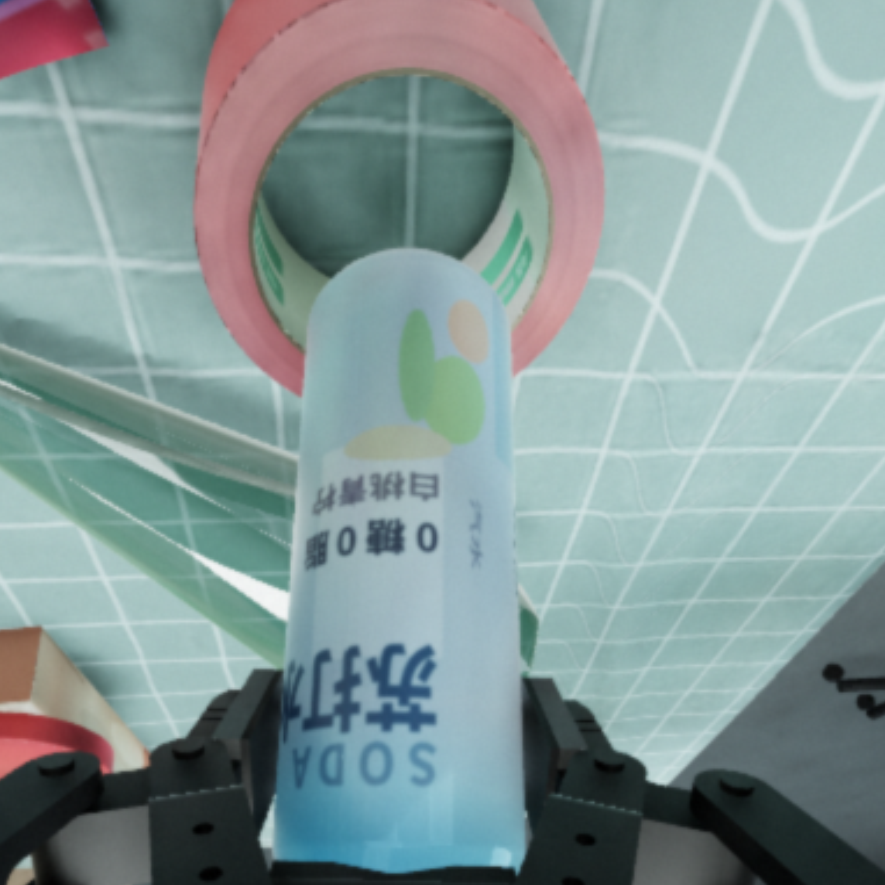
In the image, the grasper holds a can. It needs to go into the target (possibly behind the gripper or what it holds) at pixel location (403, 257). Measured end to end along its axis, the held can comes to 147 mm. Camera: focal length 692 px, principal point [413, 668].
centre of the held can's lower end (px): [409, 316]
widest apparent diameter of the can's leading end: 171 px
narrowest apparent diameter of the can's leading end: 131 px
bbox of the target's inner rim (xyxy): [254, 76, 548, 382]
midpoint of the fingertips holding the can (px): [401, 719]
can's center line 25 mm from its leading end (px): [407, 399]
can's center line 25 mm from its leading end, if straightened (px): [421, 379]
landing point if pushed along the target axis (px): [406, 296]

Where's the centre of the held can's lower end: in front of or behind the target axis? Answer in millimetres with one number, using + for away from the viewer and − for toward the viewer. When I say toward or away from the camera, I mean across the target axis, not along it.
+10

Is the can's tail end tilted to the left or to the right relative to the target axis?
left

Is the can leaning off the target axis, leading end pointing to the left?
no

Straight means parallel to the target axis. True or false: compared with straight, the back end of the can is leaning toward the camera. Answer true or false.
false
